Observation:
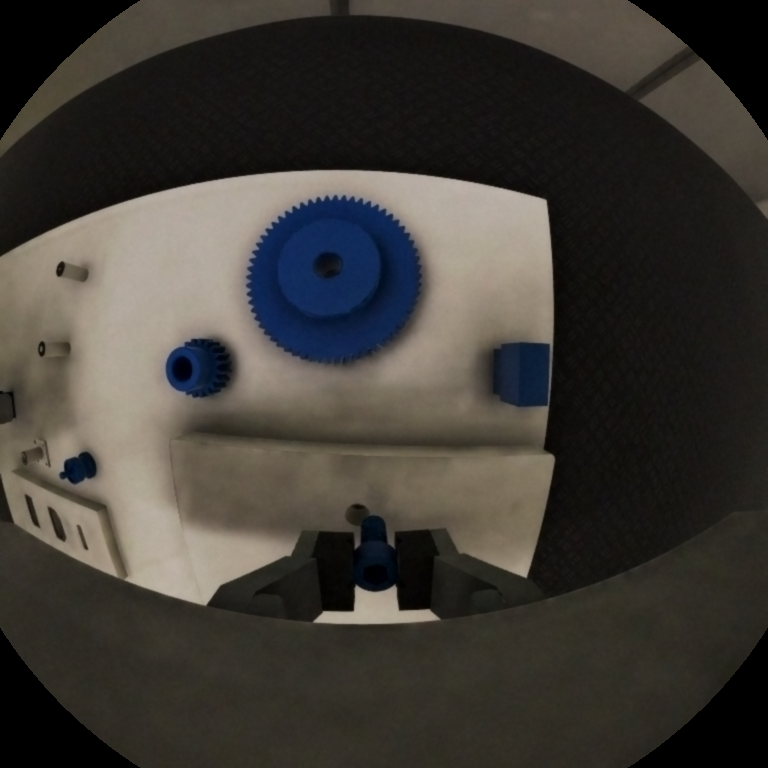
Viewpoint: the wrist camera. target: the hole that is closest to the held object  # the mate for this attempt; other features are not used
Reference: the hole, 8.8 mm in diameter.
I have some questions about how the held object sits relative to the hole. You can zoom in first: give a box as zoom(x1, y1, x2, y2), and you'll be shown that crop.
zoom(300, 470, 420, 590)
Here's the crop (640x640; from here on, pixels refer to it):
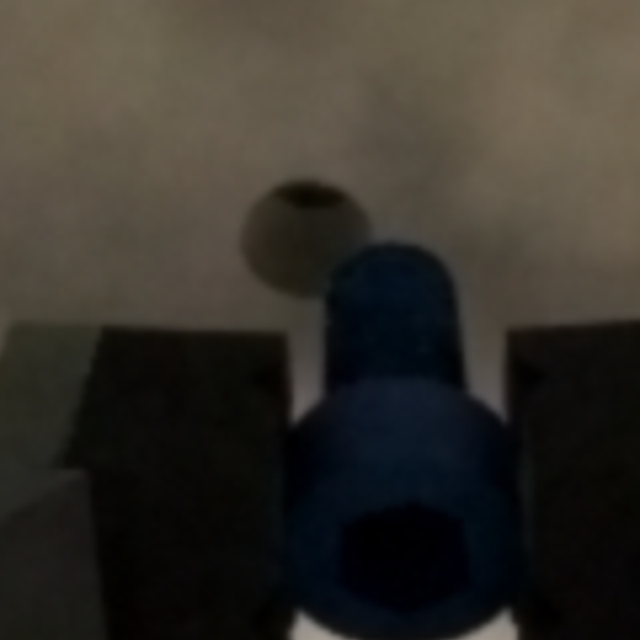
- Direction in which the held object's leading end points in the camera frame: [-0.05, -0.06, 1.00]
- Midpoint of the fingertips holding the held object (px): (398,424)
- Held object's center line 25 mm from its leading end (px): (402,527)
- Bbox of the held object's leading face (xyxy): [324, 237, 456, 348]
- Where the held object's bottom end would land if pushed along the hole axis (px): (388,234)
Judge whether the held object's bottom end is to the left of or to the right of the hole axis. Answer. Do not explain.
Right
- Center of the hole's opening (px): (307,241)
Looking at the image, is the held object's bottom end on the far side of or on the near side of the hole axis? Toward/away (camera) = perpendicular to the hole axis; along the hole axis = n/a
Near side
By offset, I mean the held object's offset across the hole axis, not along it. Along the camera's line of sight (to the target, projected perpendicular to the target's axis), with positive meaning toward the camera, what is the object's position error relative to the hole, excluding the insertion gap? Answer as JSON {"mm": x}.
{"mm": 0.7}
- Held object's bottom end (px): (390,294)
